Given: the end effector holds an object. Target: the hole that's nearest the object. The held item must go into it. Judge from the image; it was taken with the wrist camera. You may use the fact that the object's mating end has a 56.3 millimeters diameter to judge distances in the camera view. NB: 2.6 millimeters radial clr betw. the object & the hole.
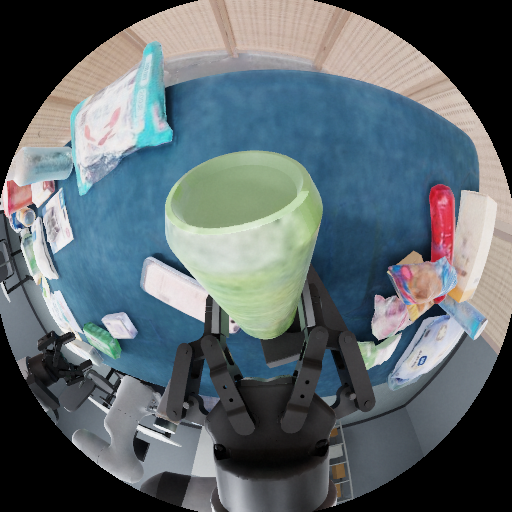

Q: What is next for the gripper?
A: Tilt the object's rear end 3° left and 11° away from the camera, pivoting on its leading end. Move the object 28 mm right and 7 mm away from the camera. Then push it straight in.
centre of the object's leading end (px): (266, 313)
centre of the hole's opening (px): (292, 305)
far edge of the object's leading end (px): (262, 290)
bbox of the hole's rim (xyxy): [264, 282, 321, 332]
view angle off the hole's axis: 29°
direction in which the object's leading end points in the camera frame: [0.12, 0.56, 0.82]
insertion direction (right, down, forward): [0.20, 0.70, 0.69]
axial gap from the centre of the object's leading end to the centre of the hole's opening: 7 mm
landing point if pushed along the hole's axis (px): (267, 316)
